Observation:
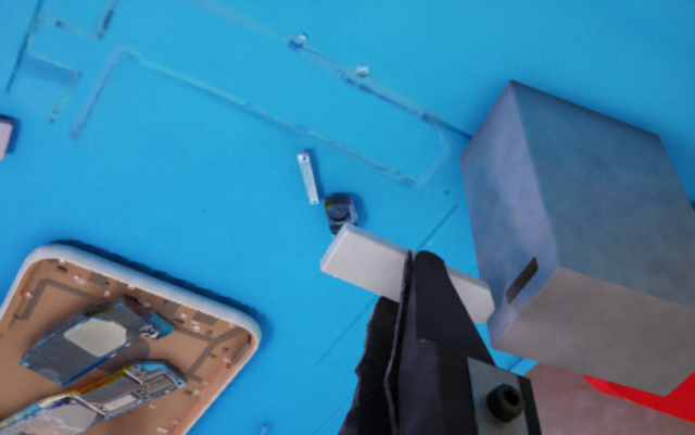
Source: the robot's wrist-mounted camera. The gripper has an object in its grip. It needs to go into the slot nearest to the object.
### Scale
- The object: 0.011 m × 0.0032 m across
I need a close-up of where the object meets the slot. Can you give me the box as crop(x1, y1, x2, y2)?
crop(320, 165, 590, 435)
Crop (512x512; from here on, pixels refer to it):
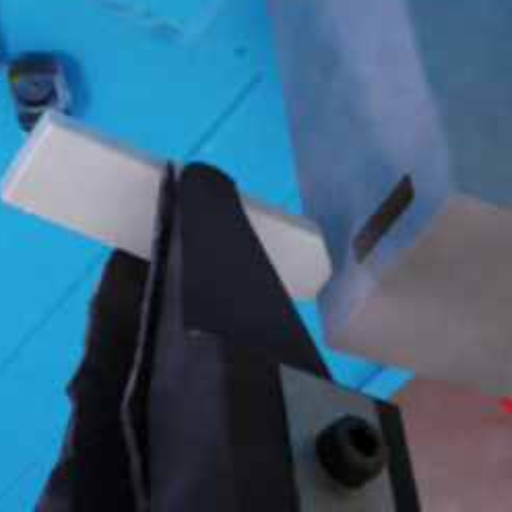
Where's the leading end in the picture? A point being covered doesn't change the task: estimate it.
(322, 276)
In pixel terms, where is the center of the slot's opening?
(382, 219)
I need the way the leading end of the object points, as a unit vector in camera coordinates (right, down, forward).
[0.87, 0.37, 0.33]
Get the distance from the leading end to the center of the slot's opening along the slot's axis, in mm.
1.5 mm
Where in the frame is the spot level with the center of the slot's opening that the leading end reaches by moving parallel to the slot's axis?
(333, 280)
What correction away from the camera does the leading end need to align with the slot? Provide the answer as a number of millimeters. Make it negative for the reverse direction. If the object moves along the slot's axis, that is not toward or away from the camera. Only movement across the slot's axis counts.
-7.0
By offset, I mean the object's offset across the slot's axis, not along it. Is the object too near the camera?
No
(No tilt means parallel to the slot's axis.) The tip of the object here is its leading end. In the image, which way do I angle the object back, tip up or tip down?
Tip up
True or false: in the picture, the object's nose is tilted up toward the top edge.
False
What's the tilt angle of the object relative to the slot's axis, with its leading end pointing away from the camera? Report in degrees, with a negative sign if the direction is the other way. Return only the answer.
4.3
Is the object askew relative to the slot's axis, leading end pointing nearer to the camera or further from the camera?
further
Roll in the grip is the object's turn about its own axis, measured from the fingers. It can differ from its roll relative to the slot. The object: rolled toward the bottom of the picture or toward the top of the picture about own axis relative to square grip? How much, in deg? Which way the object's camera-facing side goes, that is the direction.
up, 11.7 deg
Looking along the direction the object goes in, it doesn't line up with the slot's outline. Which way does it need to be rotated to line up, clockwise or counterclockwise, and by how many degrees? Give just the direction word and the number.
clockwise 12.1
